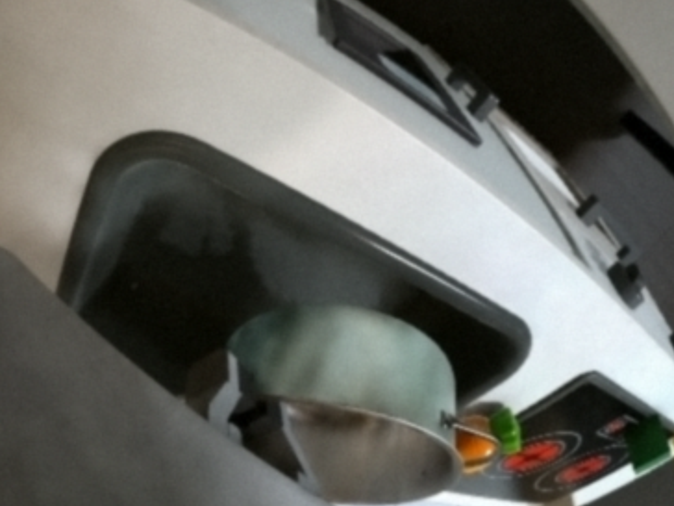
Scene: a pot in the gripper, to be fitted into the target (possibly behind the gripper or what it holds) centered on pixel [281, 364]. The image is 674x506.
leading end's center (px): (339, 367)
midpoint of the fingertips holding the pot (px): (238, 380)
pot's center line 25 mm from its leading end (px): (330, 412)
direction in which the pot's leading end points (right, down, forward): [0.28, -0.63, 0.73]
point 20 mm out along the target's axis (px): (277, 397)
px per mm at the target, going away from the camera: 1.1
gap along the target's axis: 8 mm
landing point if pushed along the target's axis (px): (339, 353)
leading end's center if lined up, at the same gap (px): (280, 377)
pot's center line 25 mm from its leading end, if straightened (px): (339, 412)
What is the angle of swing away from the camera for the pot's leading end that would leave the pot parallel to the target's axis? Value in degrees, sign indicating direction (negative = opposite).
2
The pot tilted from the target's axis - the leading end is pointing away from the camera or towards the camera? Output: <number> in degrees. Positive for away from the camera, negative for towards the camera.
-2
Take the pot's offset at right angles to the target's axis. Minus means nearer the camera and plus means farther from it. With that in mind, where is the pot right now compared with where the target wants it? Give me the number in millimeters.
-11 mm
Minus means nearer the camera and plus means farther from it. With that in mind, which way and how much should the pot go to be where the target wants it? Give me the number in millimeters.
+11 mm
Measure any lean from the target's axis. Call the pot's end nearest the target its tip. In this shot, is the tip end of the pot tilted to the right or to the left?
It's tilted to the right.
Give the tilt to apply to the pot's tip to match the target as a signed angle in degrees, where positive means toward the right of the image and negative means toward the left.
-9°
